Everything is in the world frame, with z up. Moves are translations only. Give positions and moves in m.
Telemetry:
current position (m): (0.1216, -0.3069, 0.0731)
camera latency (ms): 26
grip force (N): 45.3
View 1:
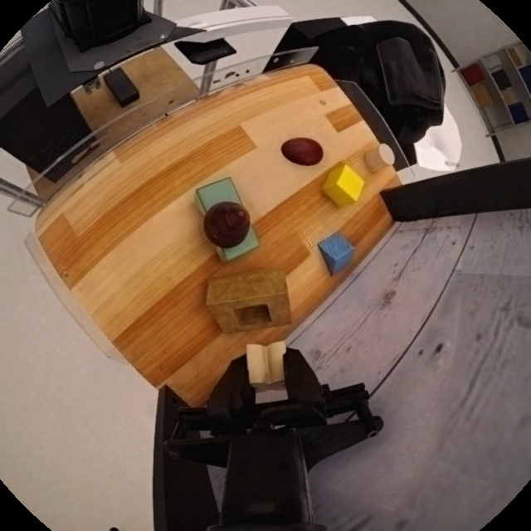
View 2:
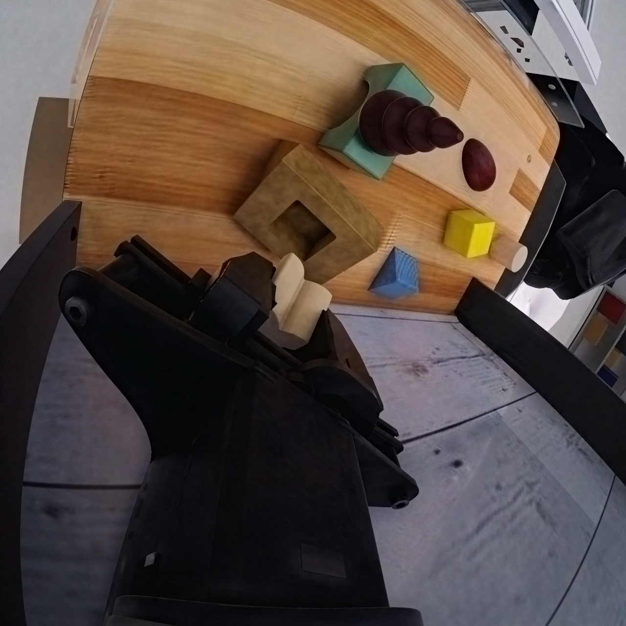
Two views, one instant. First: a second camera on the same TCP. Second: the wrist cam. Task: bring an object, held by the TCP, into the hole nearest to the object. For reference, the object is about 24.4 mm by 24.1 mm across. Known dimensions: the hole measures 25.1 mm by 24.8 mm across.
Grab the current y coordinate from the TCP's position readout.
-0.3069
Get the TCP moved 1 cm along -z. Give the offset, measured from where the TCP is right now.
(0.0000, 0.0000, -0.0100)
